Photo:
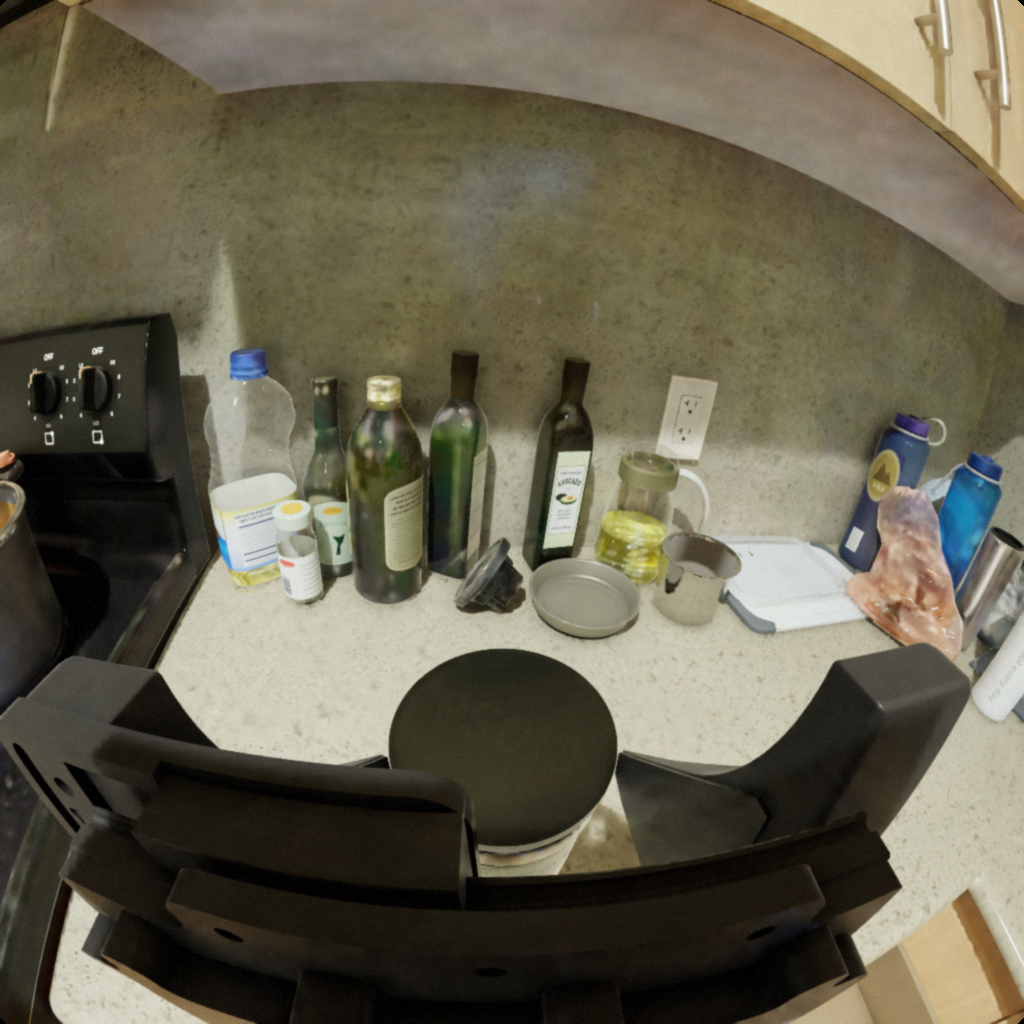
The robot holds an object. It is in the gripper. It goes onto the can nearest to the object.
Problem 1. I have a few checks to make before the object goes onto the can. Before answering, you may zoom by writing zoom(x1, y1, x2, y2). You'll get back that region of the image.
zoom(320, 570, 650, 900)
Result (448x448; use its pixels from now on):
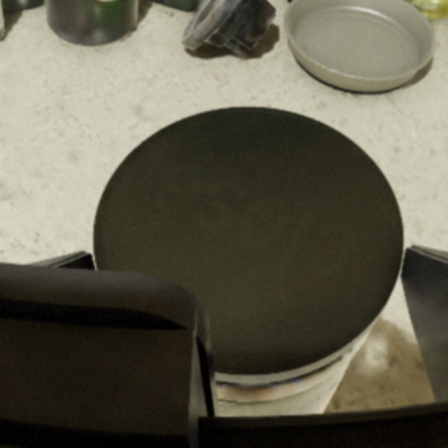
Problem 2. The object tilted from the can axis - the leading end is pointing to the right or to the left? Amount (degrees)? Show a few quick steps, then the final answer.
Leading end at x=248, y=241
10 mm back along its center line: x=248, y=223
If it were straight, that would be at x=252, y=218
The difference has a component of 3.0 px to the left
At about 4.11 px/mm, that's 3.0 / 4.11 = 0.7 mm
Its back end leans asin(0.7 / 10) = 4° that way, so its leading end points to the right
=> 4° right
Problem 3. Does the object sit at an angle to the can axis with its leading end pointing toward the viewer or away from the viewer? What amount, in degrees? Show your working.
Leading end at x=248, y=241
10 mm back along its center line: x=248, y=223
If it were straight, that would be at x=252, y=218
The difference has a component of 4.7 px toward the viewer
At about 3.21 px/mm, that's 4.7 / 3.21 = 1.5 mm
Its back end leans asin(1.5 / 10) = 9° that way, so its leading end points away from the viewer
=> 9° away
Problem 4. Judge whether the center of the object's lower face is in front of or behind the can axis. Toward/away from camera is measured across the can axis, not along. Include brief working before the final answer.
Leading end at x=248, y=241, can at x=244, y=262
Gap along the axis ≈ 8.1 mm
Pushed straight on, it lands at x=245, y=257
Its miss has a component of 4.8 px away from the viewer
Scale that way ≈ 3.07 px/mm
Offset = 4.8 / 3.07 = 1.6 mm
=> Behind
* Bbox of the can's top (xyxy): [102, 159, 380, 388]
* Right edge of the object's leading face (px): x=399, y=254
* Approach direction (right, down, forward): [-0.10, 0.87, 0.48]
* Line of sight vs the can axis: 33°
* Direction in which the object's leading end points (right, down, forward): [-0.01, 0.81, 0.59]
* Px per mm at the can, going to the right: 3.8
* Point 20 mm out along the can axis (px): x=251, y=219
